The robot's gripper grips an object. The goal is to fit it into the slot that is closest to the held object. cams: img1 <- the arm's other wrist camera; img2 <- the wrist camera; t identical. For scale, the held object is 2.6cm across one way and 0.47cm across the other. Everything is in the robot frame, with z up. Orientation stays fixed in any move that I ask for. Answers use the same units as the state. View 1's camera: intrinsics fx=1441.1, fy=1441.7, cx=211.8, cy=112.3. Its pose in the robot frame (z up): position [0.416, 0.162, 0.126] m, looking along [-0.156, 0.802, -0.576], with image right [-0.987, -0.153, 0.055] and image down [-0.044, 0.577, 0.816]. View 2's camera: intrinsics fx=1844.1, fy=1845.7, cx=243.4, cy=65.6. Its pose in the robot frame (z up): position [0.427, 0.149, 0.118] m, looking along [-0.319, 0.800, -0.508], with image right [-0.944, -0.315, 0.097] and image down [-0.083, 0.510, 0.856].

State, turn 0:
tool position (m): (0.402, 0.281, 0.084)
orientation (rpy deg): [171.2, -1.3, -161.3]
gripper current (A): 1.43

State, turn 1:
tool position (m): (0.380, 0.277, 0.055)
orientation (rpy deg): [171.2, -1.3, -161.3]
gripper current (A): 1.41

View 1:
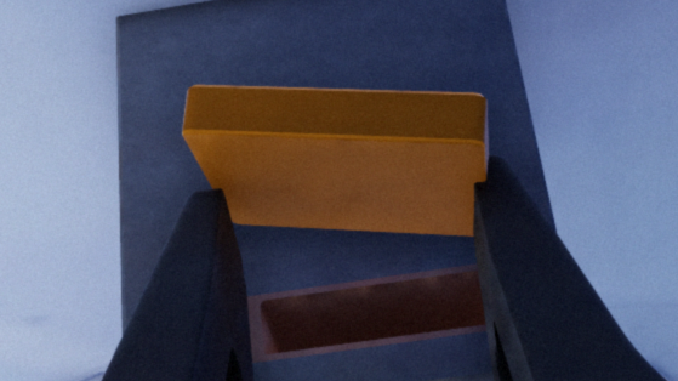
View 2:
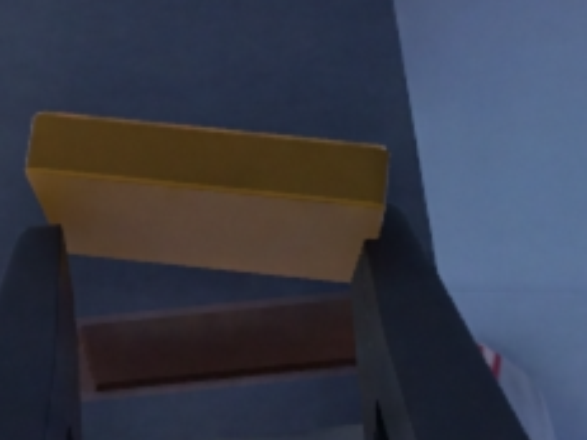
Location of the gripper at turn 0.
(0.402, 0.281, 0.084)

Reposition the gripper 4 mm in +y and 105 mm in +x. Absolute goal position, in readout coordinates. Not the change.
(0.485, 0.281, 0.055)

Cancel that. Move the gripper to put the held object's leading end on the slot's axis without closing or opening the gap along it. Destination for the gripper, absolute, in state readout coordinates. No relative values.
(0.380, 0.277, 0.055)

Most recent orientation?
[171.2, -1.3, -161.3]
